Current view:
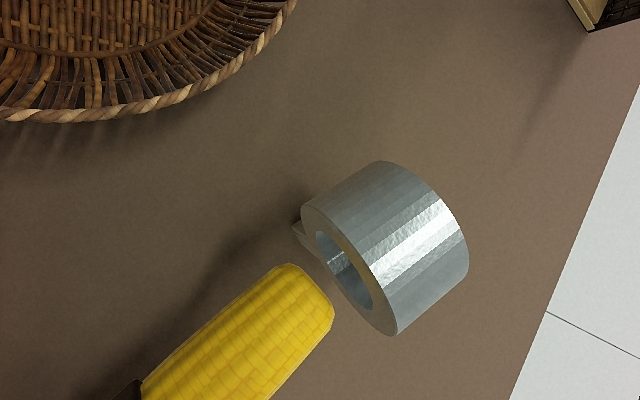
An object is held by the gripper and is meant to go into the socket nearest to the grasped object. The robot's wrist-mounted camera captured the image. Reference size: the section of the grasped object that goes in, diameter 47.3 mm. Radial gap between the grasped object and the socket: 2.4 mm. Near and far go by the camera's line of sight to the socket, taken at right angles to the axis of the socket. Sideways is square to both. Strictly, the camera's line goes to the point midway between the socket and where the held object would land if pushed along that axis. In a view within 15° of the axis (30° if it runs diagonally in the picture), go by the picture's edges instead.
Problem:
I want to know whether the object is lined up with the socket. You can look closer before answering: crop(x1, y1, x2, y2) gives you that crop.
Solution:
crop(140, 90, 450, 400)
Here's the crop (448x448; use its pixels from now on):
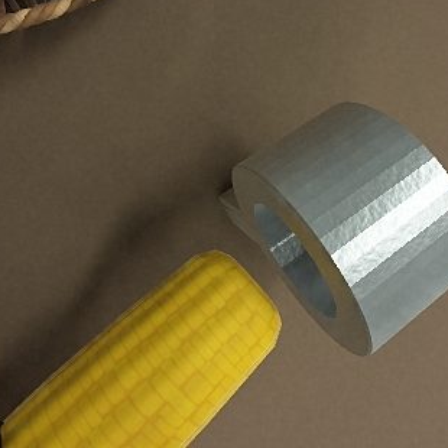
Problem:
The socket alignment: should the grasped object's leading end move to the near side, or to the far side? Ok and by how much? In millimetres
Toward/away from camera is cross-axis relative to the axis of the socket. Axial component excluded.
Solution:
Unclear from this view: somewhere between 10 mm to the near side and 1 mm to the far side. A closer look or another angle would help.
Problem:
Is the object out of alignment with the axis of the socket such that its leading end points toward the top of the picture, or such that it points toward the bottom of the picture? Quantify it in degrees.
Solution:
8° up
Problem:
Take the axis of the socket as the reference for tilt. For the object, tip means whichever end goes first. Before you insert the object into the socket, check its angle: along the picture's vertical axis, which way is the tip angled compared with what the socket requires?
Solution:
Up
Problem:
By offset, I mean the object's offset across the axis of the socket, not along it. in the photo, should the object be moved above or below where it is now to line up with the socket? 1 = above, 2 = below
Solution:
2
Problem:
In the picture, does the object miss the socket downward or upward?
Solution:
It misses upward in the picture.
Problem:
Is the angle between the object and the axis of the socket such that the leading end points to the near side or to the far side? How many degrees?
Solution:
4° to the near side
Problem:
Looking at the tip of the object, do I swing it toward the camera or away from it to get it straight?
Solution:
Away
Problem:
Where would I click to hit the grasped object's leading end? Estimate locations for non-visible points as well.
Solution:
[253, 281]
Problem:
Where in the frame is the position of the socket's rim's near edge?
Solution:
[306, 250]
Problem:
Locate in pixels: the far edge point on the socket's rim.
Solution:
[281, 267]
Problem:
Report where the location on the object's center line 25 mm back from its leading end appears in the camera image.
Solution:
[204, 328]
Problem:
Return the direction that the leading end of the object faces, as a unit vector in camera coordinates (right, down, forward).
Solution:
[0.73, -0.63, 0.25]
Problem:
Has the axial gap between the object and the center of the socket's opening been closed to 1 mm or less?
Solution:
No
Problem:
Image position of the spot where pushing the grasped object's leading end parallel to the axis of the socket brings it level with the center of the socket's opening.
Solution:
[286, 257]
